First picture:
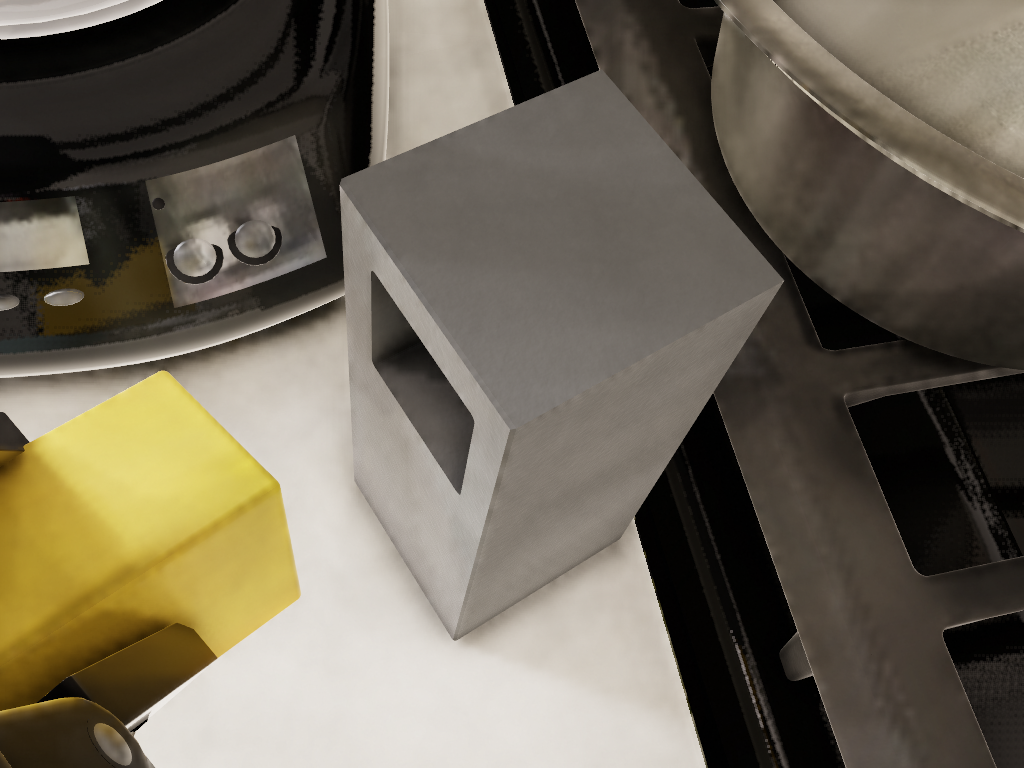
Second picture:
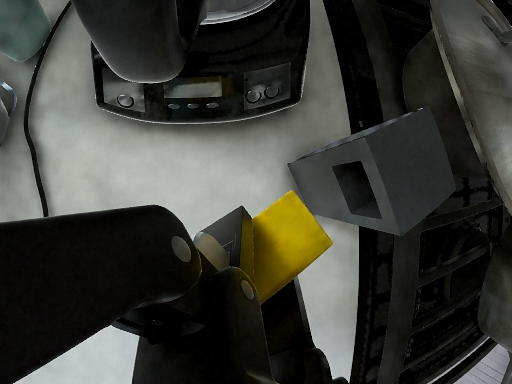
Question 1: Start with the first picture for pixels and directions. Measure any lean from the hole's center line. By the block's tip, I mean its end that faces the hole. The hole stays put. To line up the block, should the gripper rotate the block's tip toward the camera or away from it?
Rotate the tip 10° toward the camera.
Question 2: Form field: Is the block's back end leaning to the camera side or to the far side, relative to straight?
The back end leans 10° to the camera side.
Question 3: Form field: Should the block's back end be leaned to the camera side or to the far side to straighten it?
The back end should be leaned 10° to the far side.
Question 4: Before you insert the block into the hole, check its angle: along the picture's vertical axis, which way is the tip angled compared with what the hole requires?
Up
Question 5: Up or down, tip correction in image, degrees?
Down 5°
